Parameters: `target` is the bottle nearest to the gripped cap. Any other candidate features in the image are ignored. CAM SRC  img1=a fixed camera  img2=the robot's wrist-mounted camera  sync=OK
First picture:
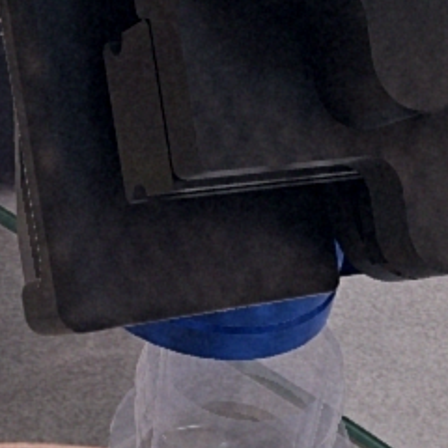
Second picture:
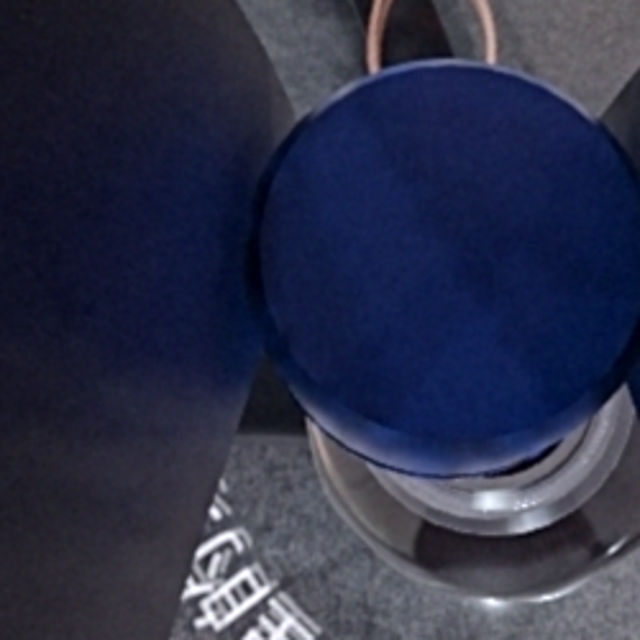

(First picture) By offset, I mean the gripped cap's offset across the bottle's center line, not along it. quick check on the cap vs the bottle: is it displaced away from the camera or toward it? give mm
away from the camera, 3.4 mm

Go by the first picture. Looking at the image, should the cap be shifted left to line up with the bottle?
No

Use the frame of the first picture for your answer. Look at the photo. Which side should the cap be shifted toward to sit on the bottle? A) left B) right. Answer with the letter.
B

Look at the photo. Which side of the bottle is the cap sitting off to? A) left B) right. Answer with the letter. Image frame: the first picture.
A

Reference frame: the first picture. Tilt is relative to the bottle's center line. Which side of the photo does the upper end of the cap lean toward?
The right.

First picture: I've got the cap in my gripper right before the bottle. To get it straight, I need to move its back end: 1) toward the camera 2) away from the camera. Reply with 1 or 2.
1
